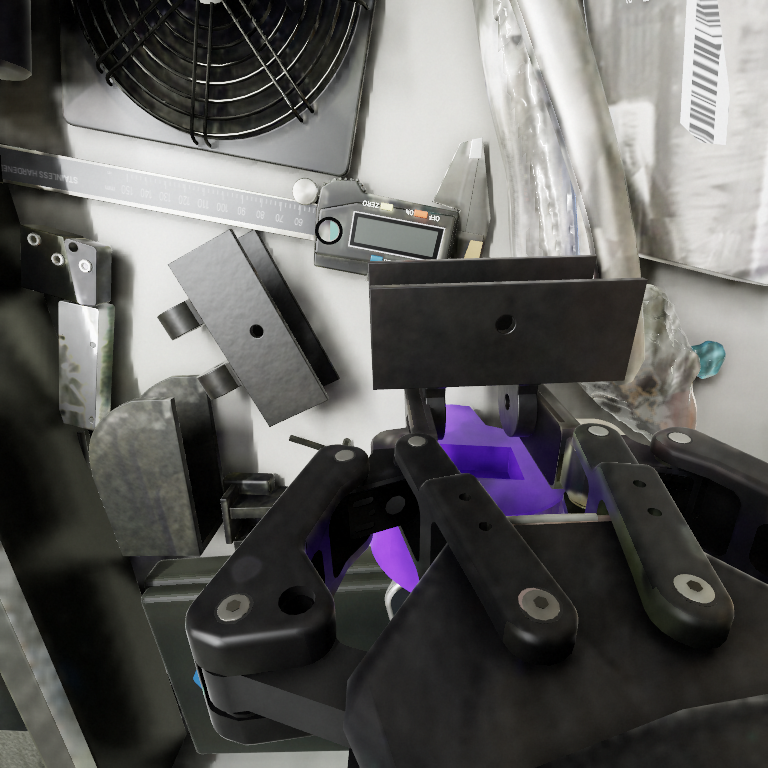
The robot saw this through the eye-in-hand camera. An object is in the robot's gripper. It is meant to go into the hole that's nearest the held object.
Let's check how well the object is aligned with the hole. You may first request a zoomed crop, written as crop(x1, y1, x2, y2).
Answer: crop(300, 260, 700, 660)
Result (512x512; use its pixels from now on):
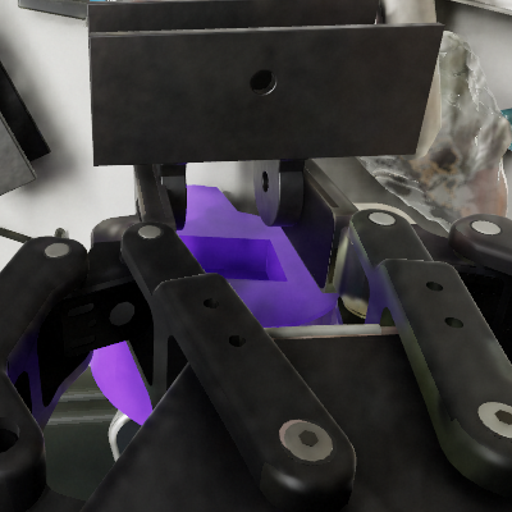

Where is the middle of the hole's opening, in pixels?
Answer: [214, 256]

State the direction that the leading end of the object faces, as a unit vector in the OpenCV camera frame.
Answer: [0.02, 0.89, 0.45]

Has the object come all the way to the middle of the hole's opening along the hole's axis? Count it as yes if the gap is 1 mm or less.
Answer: No

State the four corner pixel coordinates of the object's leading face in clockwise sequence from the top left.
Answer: [152, 212], [277, 207], [290, 230], [157, 235]

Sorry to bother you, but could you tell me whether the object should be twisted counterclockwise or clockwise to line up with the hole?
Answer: Clockwise

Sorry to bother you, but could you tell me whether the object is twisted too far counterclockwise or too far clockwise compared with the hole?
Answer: Counterclockwise

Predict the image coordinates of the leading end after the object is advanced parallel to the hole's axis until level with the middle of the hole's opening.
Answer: [215, 269]

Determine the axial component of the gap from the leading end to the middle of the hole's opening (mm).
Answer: 15.2 mm

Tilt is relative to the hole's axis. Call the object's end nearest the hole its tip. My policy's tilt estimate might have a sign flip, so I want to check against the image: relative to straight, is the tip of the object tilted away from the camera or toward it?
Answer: The tip is tilted away from the camera.

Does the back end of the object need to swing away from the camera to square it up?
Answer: Yes

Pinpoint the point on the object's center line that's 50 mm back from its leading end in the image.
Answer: [233, 45]

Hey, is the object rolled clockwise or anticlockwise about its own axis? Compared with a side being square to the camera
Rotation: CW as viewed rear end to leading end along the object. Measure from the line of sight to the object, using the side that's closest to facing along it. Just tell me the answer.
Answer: Anticlockwise

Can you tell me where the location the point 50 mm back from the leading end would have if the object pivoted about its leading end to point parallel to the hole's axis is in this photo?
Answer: [236, 39]

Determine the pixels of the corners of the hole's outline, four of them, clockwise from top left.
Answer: [151, 233], [270, 239], [288, 281], [152, 274]

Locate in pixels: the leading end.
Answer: [219, 221]

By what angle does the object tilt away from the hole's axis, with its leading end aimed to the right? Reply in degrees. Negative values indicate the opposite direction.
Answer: 1

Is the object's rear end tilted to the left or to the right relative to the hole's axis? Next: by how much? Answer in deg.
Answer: Left, 1°

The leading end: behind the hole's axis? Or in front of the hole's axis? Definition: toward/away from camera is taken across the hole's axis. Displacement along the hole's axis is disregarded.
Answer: In front
